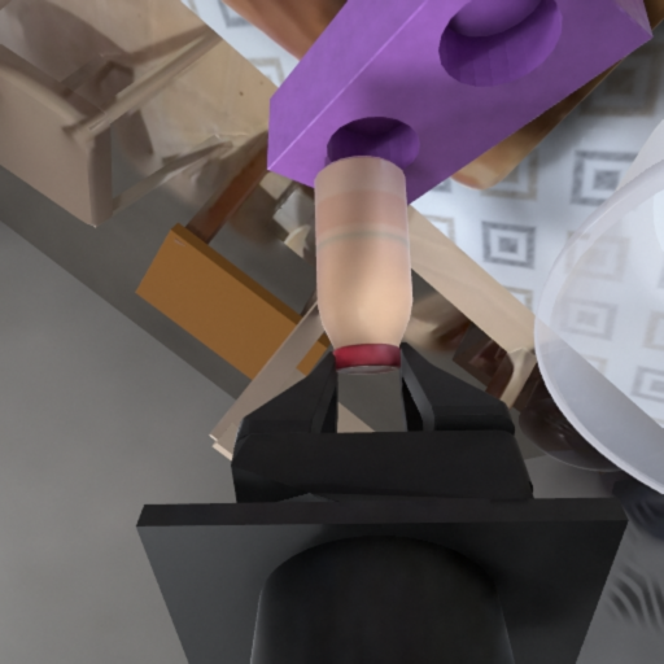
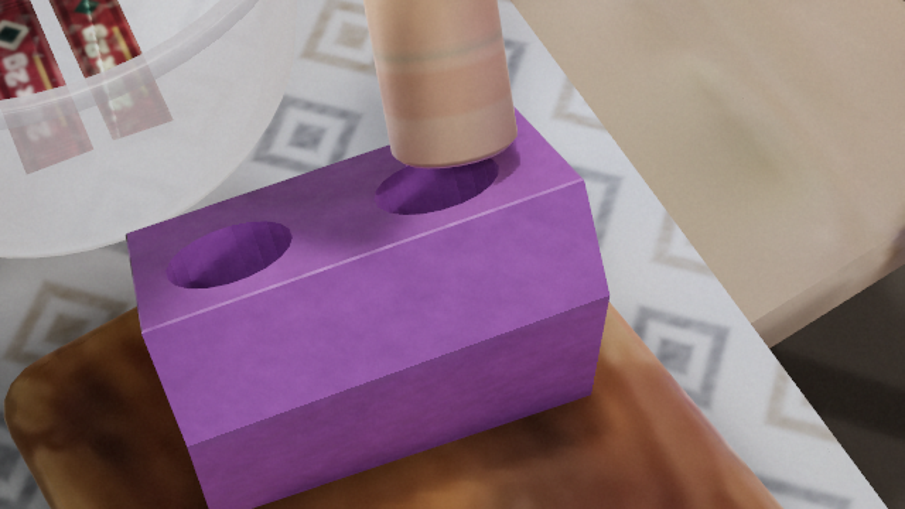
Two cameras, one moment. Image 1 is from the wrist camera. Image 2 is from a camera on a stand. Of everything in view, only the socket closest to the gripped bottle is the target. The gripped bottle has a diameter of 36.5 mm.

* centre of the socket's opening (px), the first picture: [373, 149]
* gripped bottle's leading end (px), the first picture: [359, 175]
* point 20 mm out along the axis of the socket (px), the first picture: [374, 191]
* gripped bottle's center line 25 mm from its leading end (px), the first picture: [361, 233]
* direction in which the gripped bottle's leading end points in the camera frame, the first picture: [-0.03, -0.98, 0.21]
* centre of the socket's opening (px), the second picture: [436, 182]
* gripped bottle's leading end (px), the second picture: [456, 150]
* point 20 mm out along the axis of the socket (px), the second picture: [419, 121]
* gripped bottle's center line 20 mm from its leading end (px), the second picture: [444, 83]
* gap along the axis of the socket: 8.4 mm
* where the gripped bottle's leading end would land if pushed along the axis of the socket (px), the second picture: [462, 175]
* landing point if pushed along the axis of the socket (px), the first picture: [358, 158]
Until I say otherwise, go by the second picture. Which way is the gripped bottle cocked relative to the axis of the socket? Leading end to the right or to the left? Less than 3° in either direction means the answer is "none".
left
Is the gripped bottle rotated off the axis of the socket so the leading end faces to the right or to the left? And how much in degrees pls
left, 5.1°
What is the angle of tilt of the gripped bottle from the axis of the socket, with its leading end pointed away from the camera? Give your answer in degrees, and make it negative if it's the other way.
-6.7
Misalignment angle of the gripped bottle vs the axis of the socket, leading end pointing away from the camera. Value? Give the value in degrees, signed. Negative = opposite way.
-6.7
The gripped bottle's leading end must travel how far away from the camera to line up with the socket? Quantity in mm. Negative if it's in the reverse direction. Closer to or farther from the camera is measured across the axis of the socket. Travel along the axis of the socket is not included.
0.0
